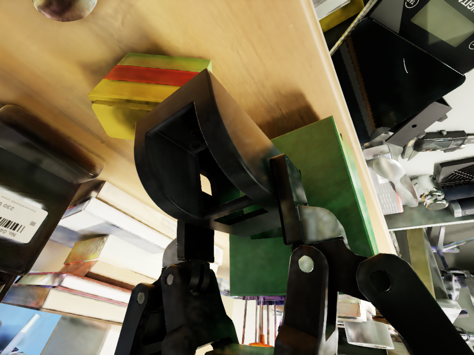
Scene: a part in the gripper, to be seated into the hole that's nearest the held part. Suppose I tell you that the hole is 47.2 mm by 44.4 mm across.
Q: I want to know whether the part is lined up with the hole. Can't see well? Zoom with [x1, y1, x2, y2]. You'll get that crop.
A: [80, 50, 310, 280]
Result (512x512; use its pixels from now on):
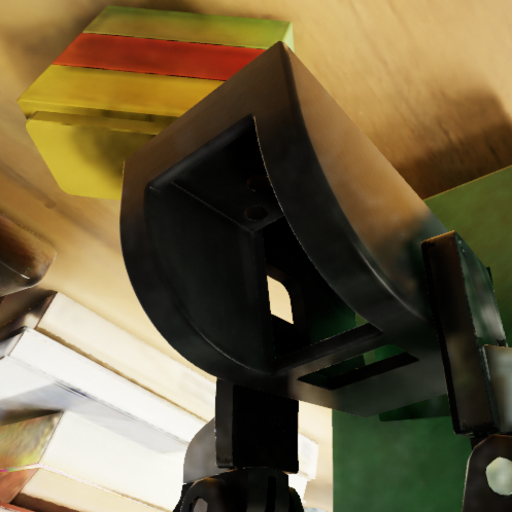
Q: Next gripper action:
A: Roll the part 10° clockwise, as seen from its rear end. Shift the part 1 mm left. Then push it straight in.
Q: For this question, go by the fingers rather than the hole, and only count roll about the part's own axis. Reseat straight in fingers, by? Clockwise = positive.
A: +9°
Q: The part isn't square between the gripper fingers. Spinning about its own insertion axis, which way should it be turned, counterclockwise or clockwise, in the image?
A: clockwise
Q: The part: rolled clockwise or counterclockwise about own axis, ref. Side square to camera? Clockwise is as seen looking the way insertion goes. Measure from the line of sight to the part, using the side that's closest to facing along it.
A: clockwise
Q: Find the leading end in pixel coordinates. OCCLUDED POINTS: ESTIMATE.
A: [411, 330]
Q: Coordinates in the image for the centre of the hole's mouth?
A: [434, 347]
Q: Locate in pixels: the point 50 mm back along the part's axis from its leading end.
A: [310, 261]
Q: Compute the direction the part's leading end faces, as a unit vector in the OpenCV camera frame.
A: [0.54, 0.38, 0.75]
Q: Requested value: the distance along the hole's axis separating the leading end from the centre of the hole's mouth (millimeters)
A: 18 mm
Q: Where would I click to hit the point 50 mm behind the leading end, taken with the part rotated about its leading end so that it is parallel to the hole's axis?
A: [307, 262]
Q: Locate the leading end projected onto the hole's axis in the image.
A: [409, 331]
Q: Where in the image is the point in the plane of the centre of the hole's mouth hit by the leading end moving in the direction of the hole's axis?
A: [436, 346]
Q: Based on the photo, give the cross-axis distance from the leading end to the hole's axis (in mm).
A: 1 mm
